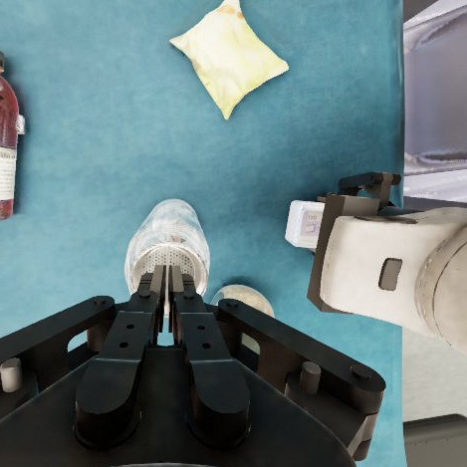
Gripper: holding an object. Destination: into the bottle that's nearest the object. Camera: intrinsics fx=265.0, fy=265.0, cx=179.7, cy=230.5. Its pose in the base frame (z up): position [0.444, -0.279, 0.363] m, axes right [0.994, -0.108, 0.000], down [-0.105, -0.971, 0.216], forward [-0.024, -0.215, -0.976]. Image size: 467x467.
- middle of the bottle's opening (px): (166, 272)
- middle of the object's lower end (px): (167, 273)
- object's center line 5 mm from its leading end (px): (167, 275)
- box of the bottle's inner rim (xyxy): [128, 234, 204, 306]
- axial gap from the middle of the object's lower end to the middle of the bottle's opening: 4.5 mm
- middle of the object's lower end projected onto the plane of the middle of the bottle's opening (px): (167, 270)
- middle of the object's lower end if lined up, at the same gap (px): (166, 274)

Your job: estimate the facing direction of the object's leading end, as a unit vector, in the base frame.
[-0.10, -0.01, -0.99]

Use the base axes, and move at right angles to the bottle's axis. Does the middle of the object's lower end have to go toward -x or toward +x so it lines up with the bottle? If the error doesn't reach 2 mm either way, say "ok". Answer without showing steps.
ok

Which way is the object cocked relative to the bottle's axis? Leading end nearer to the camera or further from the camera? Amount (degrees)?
further, 2°

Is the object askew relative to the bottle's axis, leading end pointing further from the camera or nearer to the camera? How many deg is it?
further, 2°

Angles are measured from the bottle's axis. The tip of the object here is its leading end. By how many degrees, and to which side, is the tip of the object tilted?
5° to the left

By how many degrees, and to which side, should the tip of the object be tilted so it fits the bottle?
5° to the right

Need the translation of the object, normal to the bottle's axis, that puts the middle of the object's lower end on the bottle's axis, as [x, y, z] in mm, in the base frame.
[-0.9, -0.8, 0.0]
